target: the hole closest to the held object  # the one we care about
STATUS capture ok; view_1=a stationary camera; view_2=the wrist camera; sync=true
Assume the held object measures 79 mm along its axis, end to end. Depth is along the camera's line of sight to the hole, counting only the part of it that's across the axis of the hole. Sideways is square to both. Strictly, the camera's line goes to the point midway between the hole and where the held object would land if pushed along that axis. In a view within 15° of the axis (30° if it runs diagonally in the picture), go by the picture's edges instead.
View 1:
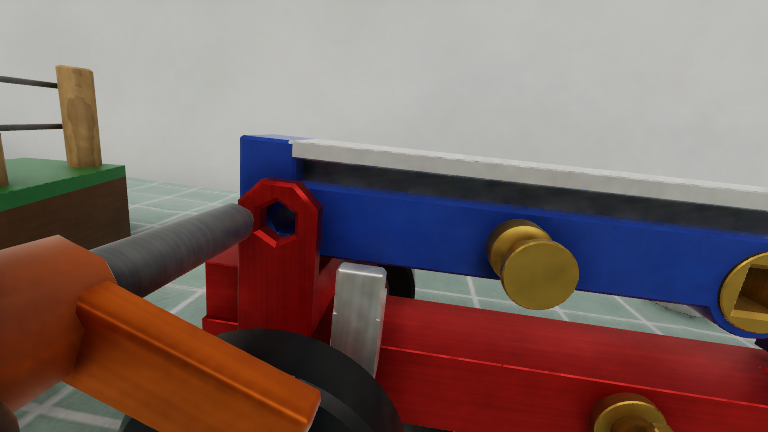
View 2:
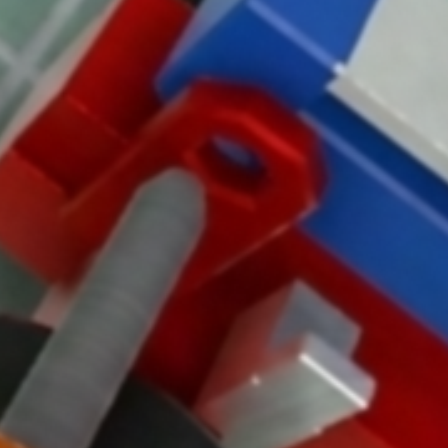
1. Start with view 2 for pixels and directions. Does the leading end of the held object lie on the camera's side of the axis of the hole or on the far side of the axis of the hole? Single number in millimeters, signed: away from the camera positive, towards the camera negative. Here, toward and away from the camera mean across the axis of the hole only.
-3.1
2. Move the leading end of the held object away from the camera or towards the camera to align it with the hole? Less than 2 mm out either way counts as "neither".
away
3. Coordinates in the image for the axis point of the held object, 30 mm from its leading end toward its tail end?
(56, 411)
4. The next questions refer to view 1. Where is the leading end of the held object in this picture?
(243, 218)
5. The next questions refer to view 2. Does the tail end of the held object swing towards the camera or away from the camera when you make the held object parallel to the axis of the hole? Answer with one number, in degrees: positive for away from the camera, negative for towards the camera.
+1
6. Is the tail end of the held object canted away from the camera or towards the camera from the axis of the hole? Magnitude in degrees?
towards, 1°
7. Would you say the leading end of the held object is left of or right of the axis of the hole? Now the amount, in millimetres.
left, 3.8 mm
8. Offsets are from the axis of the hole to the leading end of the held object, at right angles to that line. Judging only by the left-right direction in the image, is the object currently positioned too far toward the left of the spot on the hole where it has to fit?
Yes
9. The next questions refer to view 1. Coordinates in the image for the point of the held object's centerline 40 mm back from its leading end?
(43, 308)
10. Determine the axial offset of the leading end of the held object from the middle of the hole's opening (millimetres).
6.2 mm
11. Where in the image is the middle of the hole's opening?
(275, 222)
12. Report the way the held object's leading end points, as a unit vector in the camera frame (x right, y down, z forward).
[0.11, -0.22, 0.97]
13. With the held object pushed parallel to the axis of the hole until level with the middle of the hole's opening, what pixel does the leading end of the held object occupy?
(257, 211)
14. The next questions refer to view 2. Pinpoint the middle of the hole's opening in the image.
(230, 172)
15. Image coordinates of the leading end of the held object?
(185, 182)
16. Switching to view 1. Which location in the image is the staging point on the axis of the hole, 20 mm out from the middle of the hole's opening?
(229, 252)
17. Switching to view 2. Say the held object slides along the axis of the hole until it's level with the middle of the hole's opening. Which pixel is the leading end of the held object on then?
(208, 141)
